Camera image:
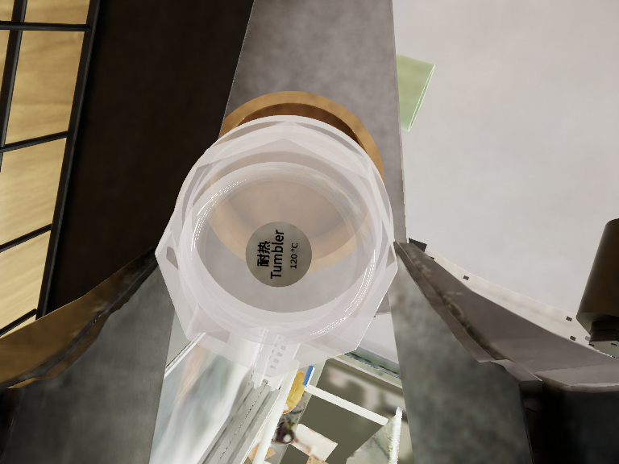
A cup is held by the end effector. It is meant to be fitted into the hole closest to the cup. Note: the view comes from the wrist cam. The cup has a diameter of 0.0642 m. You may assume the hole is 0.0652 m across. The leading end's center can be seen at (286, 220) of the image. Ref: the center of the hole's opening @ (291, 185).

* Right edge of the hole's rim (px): (373, 185)
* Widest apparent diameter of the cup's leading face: 208 px
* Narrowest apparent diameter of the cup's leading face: 205 px
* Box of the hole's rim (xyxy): [210, 103, 373, 263]
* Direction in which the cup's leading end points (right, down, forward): [-0.01, -0.13, 0.99]

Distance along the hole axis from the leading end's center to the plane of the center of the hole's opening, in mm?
Hard to tell when looking along the axis: probably 46 to 73 mm. A look from the side would settle it.
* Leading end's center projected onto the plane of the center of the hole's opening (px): (290, 186)
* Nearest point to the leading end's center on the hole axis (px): (288, 219)

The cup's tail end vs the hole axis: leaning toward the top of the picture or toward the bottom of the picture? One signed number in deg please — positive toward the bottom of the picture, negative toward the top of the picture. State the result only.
-7

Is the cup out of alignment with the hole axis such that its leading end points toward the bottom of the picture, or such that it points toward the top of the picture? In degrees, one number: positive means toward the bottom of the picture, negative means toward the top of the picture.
7
